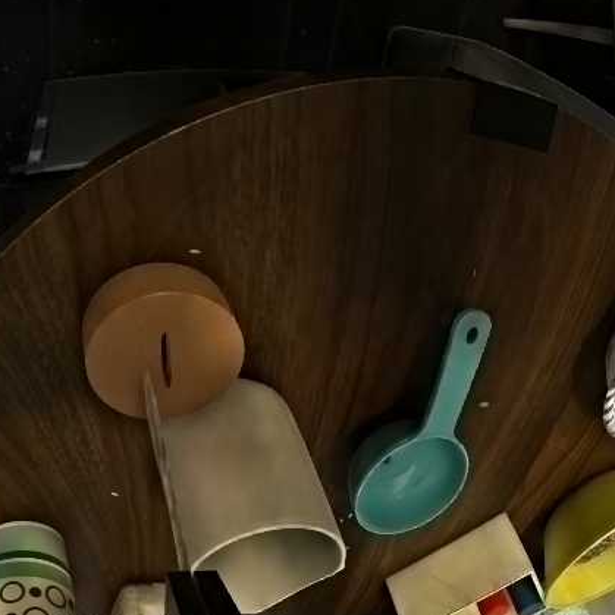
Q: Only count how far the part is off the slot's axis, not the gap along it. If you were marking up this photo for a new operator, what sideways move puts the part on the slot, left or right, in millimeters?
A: Right, 11.6 mm

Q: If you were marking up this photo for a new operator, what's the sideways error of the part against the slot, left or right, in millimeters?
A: Left, 11.6 mm

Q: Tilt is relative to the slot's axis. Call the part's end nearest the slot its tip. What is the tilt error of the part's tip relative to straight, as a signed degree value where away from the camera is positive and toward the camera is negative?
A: +10°

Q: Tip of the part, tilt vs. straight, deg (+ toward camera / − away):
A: -10°

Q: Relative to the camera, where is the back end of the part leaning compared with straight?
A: Toward the camera

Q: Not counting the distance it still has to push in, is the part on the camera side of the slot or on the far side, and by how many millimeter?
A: On the far side, 12.8 mm.

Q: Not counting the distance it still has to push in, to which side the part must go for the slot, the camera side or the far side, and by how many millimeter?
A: To the camera side, 12.8 mm.
